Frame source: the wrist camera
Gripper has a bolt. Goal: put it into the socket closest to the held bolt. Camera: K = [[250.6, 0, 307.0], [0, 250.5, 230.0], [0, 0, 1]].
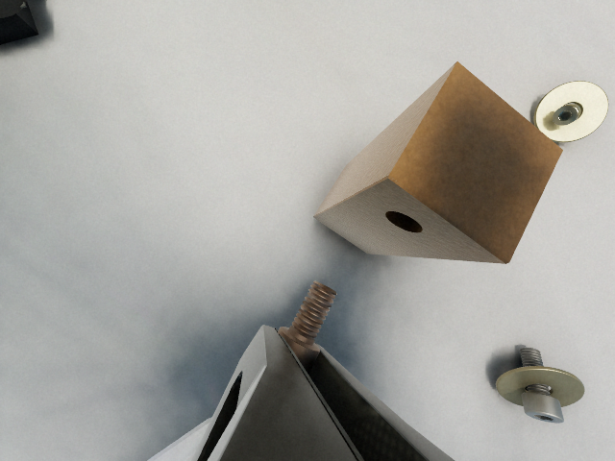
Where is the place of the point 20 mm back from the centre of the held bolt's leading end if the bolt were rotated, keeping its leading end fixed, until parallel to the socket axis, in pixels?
[288, 348]

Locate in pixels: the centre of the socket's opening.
[403, 222]

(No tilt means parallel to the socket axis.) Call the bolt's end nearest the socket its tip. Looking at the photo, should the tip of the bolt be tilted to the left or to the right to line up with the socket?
To the right.

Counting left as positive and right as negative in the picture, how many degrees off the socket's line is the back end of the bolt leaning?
-5°

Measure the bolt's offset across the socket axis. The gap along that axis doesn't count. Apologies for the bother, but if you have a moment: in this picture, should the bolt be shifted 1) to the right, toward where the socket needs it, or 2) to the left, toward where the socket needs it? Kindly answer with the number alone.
1

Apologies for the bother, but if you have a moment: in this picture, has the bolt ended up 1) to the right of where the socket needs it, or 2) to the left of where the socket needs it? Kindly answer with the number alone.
2

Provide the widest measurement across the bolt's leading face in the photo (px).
28 px

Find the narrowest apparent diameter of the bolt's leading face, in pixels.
0 px

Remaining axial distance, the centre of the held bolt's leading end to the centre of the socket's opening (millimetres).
25 mm

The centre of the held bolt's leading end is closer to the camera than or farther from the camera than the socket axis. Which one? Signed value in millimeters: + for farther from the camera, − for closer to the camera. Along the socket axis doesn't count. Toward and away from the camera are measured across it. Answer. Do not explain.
7

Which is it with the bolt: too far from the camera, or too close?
Too far from the camera, 7 mm.

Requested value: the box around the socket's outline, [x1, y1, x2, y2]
[385, 211, 422, 232]

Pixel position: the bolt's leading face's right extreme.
[338, 292]

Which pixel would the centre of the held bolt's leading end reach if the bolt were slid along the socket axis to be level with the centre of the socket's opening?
[368, 214]

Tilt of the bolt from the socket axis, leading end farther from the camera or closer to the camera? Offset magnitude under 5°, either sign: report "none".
none

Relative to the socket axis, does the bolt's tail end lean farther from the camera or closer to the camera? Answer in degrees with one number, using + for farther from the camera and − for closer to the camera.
0

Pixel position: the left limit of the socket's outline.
[385, 213]

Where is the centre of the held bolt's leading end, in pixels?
[325, 286]

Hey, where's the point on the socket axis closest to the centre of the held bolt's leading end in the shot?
[356, 304]

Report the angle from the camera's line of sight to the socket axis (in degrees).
69°

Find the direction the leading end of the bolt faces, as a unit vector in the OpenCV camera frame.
[0.46, -0.87, 0.17]

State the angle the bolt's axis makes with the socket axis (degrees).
5°
